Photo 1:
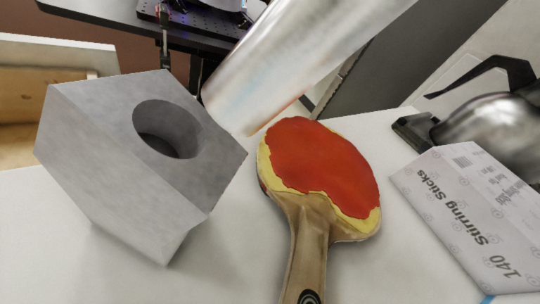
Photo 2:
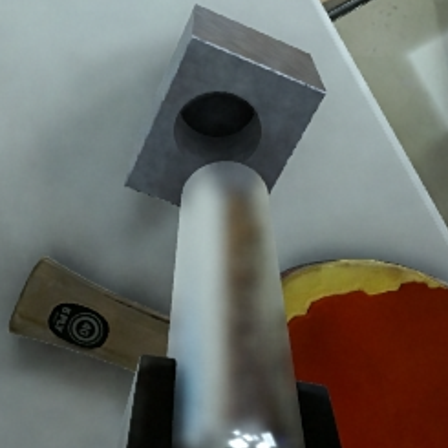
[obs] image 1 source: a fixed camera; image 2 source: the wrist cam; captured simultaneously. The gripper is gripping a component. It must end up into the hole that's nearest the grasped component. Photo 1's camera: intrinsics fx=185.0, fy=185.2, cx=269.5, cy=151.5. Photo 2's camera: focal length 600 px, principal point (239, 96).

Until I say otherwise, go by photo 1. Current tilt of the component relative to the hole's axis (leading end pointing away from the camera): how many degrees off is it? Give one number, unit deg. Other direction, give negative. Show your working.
If it were straight, the component would be seen about 61° from end-on
It's seen about 61° from end-on
Its rear end leans 61 - 61 = 0°
So: 0
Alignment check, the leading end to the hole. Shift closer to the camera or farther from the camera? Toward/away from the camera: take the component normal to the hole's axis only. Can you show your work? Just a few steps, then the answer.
Photo 1: leading end at (229, 111), hole at (174, 128)
Photo 2: leading end at (225, 196), hole at (217, 131)
Let g be the gap along the axis, d the offset away from photo 1's camera, and s the offset to the right in photo 1
s ≈ 10.7 mm
In photo 1 it looks 17.1 mm out along the axis: 0.73 g + 0.68 d - 0.06 s = 17.1
In photo 2 it looks 2.0 mm across the axis (right is positive): 0.96 d - 0.27 s = 2.0
Solving: g = 19.6 mm, d = 5.1 mm
So: Closer
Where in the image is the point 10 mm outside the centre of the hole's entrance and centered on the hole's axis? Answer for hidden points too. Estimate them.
(187, 112)
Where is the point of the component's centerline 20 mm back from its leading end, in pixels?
(265, 75)
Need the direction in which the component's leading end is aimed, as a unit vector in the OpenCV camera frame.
[-0.72, 0.51, 0.46]
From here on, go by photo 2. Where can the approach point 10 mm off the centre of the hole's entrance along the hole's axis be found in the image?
(217, 146)
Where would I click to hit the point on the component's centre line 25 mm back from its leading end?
(226, 249)
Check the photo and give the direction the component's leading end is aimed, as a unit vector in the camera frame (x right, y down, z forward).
[-0.04, -0.41, 0.91]
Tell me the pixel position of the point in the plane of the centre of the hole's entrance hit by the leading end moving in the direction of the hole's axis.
(224, 163)
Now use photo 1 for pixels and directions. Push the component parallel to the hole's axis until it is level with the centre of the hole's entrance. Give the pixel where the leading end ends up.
(201, 139)
